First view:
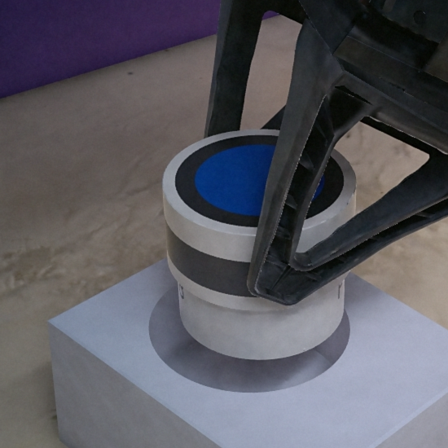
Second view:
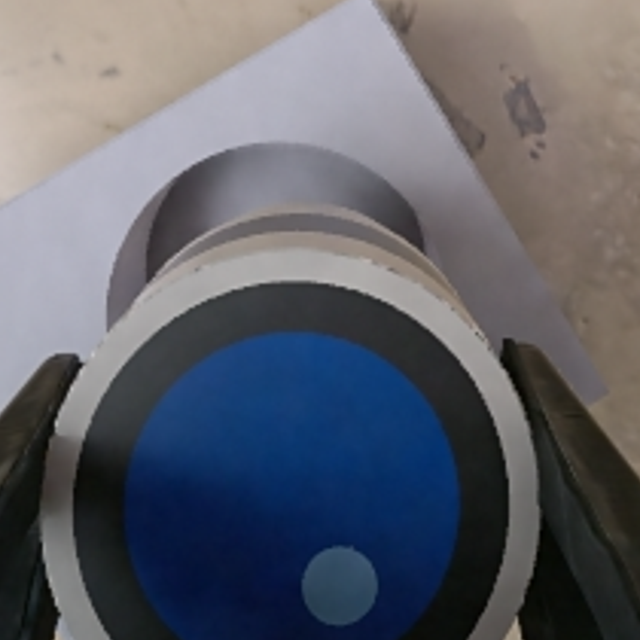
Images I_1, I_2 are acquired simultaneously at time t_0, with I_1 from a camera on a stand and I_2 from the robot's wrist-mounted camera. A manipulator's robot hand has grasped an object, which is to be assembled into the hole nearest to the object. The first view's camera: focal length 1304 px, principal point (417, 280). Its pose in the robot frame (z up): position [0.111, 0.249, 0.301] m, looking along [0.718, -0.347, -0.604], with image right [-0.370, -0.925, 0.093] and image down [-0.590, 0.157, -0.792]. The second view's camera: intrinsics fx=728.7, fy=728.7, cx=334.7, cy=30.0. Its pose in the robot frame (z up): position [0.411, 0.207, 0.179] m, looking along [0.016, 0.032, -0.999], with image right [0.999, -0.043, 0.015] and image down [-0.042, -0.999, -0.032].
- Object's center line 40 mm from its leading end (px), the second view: (294, 472)
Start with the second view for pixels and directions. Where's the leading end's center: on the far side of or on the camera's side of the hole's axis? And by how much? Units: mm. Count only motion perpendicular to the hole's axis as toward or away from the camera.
Far side, 4.1 mm
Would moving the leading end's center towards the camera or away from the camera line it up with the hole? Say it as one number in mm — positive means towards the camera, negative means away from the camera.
+4.1
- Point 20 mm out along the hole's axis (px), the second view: (269, 362)
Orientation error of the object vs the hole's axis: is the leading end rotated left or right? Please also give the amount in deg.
0 deg
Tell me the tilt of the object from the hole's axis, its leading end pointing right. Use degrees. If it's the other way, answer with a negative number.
0
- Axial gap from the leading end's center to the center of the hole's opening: 2.5 mm
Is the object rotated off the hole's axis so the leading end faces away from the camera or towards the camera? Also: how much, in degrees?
Away, 2 deg
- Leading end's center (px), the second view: (302, 346)
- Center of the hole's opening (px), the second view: (277, 313)
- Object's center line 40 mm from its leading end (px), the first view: (260, 197)
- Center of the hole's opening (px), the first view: (250, 325)
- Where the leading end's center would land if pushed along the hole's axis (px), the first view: (262, 313)
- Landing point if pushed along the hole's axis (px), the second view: (302, 340)
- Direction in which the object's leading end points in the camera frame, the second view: [-0.02, 0.07, 1.00]
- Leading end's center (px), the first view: (262, 307)
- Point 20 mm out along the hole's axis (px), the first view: (251, 271)
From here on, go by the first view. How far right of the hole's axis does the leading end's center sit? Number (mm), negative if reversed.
+3.4
